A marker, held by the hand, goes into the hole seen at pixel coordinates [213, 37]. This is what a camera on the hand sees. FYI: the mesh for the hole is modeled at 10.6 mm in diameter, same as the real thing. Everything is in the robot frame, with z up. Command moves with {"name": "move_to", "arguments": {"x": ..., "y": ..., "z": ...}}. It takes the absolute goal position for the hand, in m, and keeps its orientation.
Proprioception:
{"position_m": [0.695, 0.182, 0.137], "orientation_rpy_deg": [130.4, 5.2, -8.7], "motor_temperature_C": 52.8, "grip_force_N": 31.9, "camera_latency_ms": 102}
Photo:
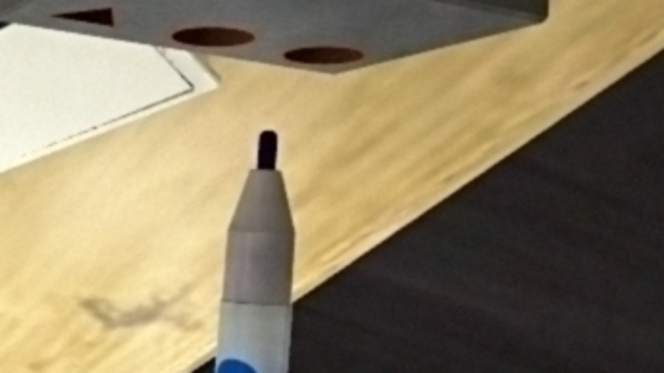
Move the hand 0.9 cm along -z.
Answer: {"name": "move_to", "arguments": {"x": 0.695, "y": 0.182, "z": 0.128}}
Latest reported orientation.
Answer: [130.4, 5.2, -8.7]
